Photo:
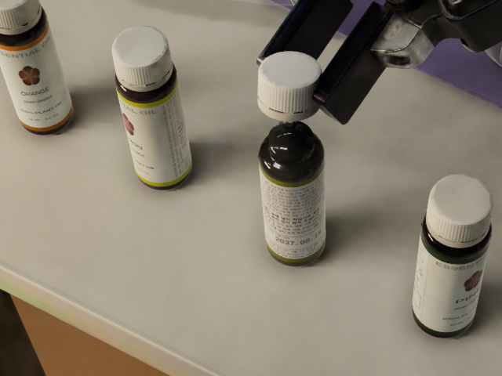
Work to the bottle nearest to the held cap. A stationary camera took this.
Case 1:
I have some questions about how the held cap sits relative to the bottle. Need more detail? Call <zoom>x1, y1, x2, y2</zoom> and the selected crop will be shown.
<zoom>200, 30, 340, 170</zoom>
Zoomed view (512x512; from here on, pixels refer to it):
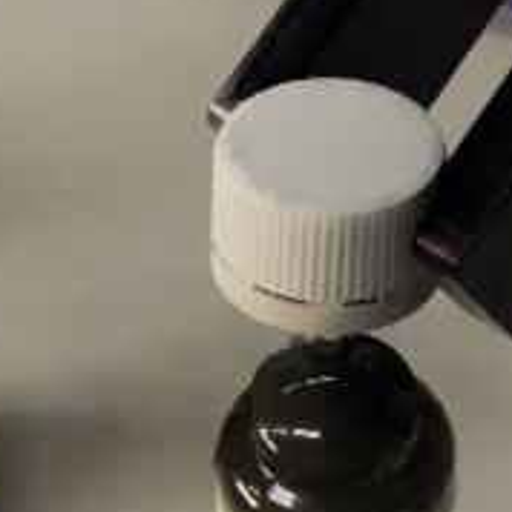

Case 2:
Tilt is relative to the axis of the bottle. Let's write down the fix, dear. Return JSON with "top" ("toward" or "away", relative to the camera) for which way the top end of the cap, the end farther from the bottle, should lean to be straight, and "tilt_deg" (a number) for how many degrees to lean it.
{"top": "toward", "tilt_deg": 12}

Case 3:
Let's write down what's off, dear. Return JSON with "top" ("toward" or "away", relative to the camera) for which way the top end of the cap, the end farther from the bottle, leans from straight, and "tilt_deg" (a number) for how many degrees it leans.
{"top": "away", "tilt_deg": 12}

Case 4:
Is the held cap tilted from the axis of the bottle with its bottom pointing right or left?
left

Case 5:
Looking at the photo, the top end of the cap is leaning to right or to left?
right
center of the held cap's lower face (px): (327, 262)
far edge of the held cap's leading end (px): (322, 191)
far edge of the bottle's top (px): (330, 328)
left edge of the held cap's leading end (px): (211, 262)
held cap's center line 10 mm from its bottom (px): (330, 176)
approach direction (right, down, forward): [0.05, 0.56, 0.82]
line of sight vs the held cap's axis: 51°
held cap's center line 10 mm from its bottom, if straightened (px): (324, 193)
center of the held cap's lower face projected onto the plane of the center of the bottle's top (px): (333, 398)
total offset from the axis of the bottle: 0.4 mm
